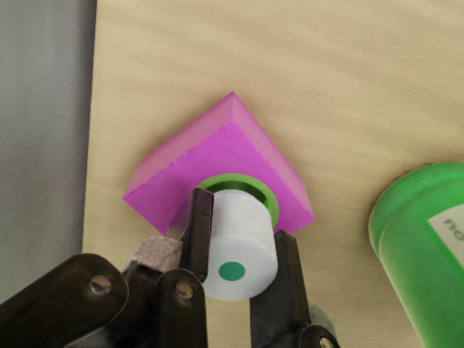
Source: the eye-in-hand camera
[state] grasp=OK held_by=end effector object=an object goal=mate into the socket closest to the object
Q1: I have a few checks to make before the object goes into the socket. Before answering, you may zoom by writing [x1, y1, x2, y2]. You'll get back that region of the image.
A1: [140, 120, 290, 270]
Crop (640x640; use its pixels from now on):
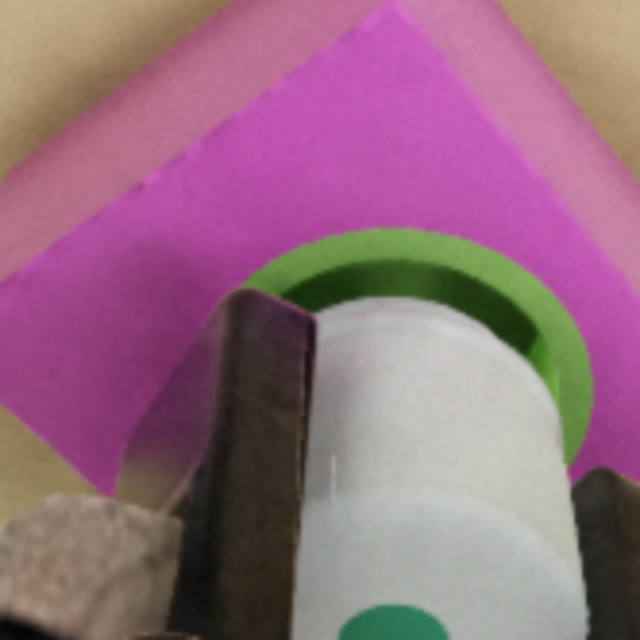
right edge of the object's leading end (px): (527, 412)
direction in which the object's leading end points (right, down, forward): [-0.02, -0.51, 0.86]
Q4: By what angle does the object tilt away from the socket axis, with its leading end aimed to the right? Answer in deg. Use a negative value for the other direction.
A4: -1
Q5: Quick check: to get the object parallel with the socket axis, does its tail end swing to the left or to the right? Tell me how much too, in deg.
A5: 1 degree left
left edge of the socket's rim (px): (227, 397)
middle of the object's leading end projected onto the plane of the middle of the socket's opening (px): (389, 380)
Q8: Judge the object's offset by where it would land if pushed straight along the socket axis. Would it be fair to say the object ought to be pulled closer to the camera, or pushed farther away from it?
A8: pushed
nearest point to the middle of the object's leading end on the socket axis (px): (392, 432)
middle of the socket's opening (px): (393, 400)
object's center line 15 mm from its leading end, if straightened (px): (386, 522)
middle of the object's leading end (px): (388, 412)
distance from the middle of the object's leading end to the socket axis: 2.3 mm
